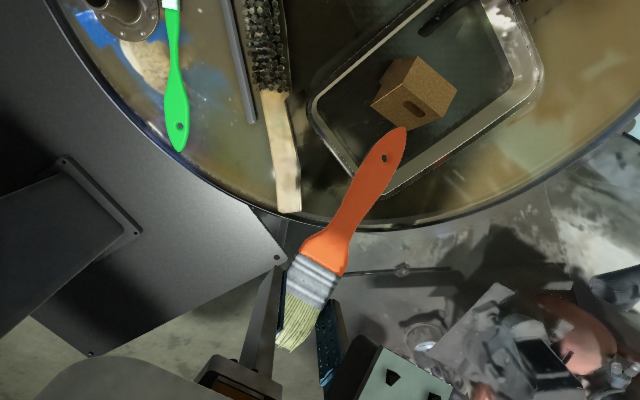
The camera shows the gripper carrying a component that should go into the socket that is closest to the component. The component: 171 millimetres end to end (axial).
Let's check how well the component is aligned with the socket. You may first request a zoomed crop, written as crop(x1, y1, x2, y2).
crop(330, 70, 450, 190)
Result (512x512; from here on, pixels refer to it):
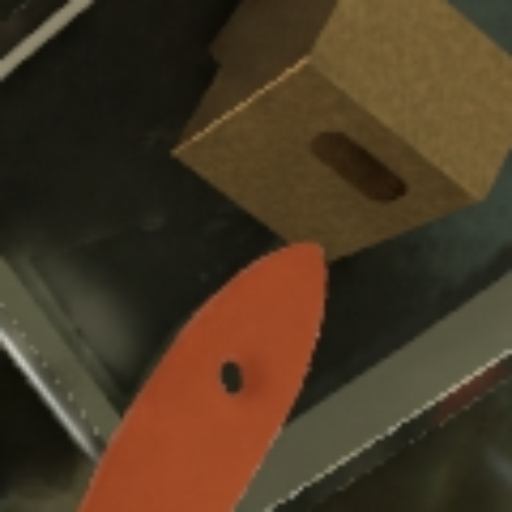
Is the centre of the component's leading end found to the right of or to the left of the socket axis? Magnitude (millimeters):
left, 0.4 mm
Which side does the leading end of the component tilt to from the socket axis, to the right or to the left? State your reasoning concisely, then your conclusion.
Leading end at (310, 247)
30 mm back along its center line: (219, 397)
If it were straight, that would be at (227, 399)
The difference has a component of 7.9 px to the left
At about 6.17 px/mm, that's 7.9 / 6.17 = 1.3 mm
Its back end leans asin(1.3 / 30) = 2° that way, so its leading end points to the right
Answer: right
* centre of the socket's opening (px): (357, 167)
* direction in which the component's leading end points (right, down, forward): [0.53, -0.84, 0.10]
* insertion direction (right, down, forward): [0.49, -0.86, 0.14]
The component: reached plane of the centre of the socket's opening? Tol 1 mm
no
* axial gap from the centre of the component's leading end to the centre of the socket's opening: 15.4 mm
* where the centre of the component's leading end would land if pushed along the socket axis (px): (352, 172)
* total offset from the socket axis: 2.1 mm
